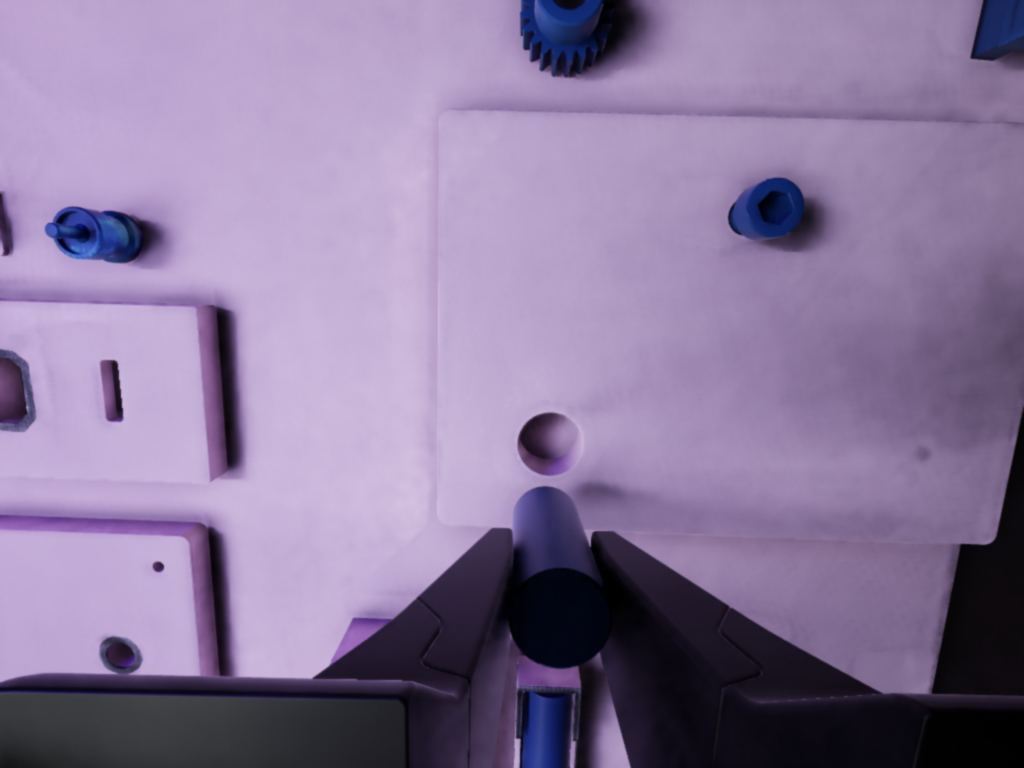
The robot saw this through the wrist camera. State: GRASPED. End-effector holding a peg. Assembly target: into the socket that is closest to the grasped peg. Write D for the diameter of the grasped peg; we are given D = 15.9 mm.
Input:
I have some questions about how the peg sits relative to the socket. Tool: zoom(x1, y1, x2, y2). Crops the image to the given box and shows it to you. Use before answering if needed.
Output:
zoom(350, 380, 710, 740)
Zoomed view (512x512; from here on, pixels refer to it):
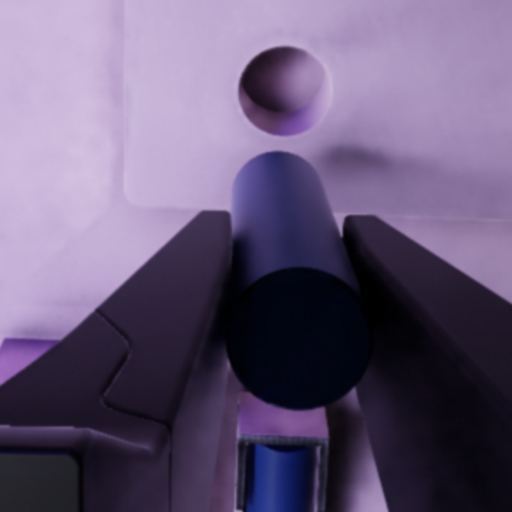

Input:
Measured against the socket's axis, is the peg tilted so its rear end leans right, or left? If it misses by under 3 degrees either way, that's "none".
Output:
none

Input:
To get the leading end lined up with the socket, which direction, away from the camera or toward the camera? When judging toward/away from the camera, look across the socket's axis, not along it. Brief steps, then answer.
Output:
Leading end at (277, 196), socket at (285, 91)
Gap along the axis ≈ 14.1 mm
Pushed straight in, it lands at (274, 164)
Its miss has a component of 70.7 px away from the camera
Scale that way ≈ 5.09 px/mm
Offset = 70.7 / 5.09 = 13.9 mm
Final answer: Toward

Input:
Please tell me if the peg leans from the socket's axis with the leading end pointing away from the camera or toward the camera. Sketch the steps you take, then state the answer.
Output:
If it were straight, the peg would be seen about 25° from end-on
It's seen about 18° from end-on
Its rear end leans 25 - 18 = 7° toward the camera, so its leading end points away from the camera
Final answer: Away
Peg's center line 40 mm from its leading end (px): (293, 301)
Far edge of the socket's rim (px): (290, 135)
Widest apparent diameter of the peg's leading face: 93 px
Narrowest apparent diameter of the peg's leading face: 91 px
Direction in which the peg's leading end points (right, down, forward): [0.01, -0.07, 1.00]
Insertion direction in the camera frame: [0.02, -0.18, 0.98]
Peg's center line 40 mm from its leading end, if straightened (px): (290, 339)
